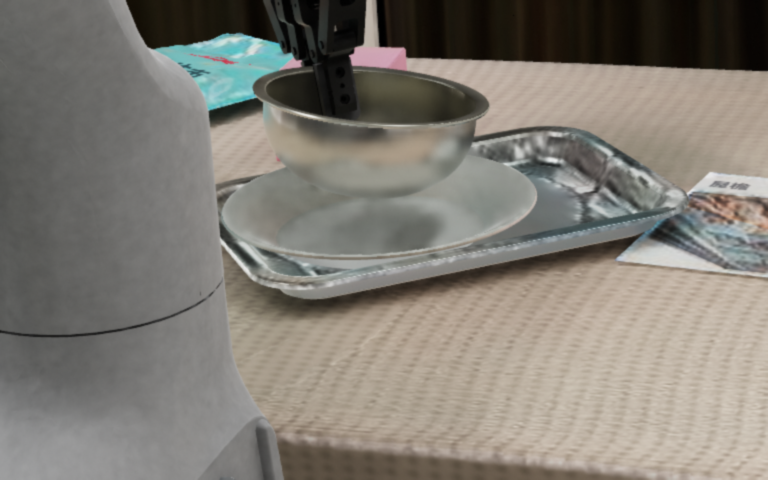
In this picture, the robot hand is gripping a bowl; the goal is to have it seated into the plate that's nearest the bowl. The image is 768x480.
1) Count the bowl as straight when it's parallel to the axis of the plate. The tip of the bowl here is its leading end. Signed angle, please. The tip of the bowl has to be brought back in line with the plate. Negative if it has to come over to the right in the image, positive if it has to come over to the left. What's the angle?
-8.6°
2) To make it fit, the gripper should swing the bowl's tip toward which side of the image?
Right
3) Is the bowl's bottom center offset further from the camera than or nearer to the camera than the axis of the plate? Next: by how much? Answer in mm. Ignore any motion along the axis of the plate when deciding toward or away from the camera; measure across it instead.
2.3 mm further
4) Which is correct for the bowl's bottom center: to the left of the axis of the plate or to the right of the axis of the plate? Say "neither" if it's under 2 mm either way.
Left
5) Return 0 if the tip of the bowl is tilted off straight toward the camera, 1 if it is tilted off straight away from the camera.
0
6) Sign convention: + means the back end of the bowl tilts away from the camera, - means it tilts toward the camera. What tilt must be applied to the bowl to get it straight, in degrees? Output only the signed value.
-2.8
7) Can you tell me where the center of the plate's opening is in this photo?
(377,200)
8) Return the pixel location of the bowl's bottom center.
(364,182)
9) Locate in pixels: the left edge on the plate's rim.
(227,211)
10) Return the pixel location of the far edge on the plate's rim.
(373,153)
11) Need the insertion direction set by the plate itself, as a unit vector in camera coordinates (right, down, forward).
[0.07, 0.94, 0.34]
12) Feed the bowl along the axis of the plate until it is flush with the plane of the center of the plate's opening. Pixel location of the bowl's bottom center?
(365,199)
